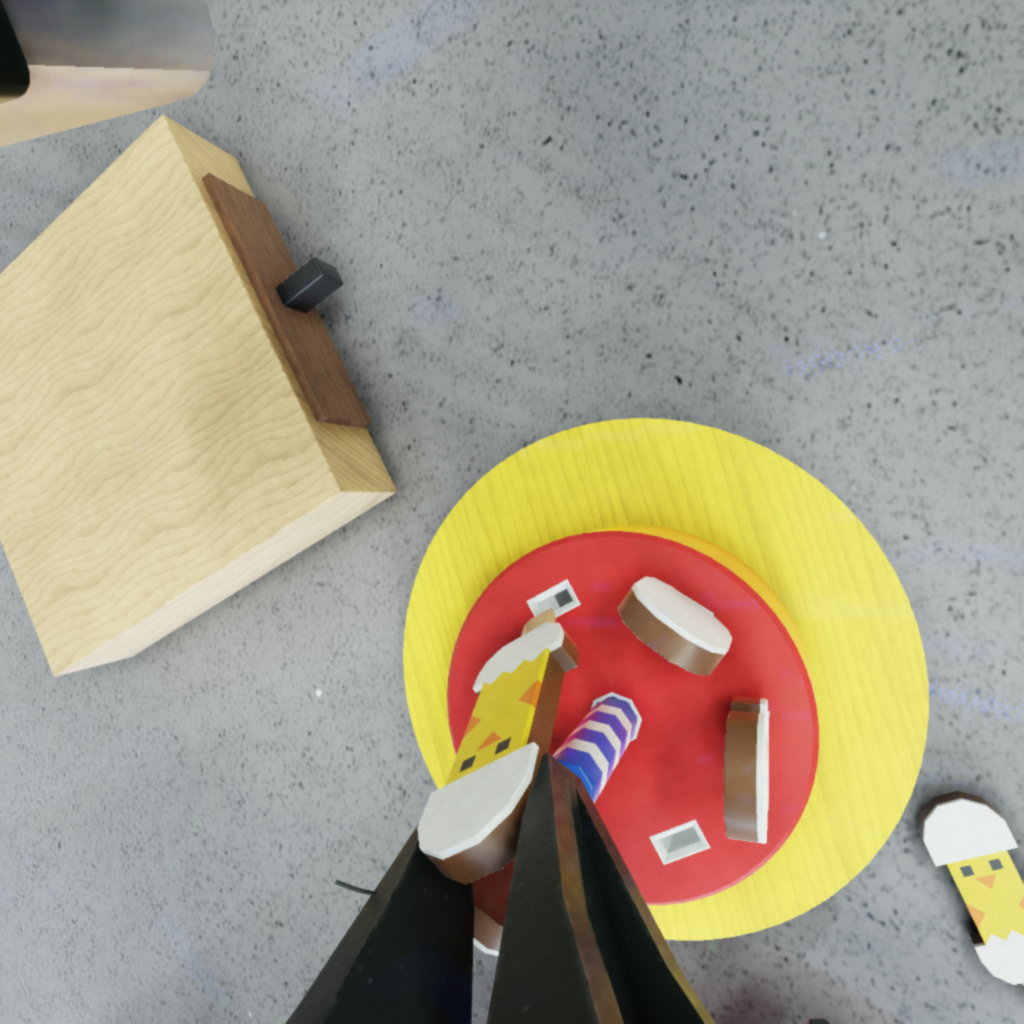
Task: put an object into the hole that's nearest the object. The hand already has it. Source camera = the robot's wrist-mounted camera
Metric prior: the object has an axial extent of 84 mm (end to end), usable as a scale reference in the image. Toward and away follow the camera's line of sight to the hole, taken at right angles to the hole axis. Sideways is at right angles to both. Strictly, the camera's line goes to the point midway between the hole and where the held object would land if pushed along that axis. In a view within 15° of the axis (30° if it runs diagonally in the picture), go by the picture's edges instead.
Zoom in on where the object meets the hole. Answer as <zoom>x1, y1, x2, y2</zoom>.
<zoom>450, 560, 590, 700</zoom>
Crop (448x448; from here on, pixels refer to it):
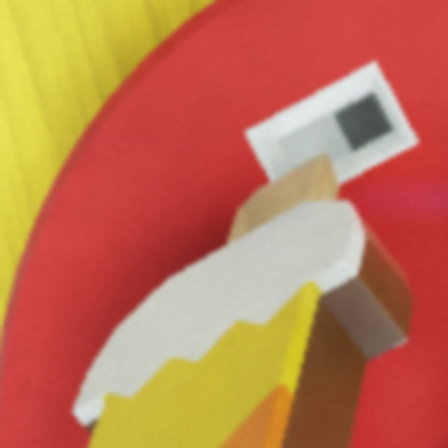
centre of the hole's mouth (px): (330, 137)
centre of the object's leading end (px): (294, 176)
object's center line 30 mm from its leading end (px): (236, 376)
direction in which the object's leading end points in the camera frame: [0.18, -0.36, 0.91]
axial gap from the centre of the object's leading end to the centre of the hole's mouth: 7 mm
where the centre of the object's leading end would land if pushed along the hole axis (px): (318, 164)
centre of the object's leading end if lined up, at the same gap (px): (307, 148)
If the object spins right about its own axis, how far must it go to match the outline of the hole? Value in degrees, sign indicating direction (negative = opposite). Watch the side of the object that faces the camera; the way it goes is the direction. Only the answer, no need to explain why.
2
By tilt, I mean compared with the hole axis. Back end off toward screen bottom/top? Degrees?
Toward screen bottom, 22°
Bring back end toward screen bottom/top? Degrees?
Toward screen top, 22°
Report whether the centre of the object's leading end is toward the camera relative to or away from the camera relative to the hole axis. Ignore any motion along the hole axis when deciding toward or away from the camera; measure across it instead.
away
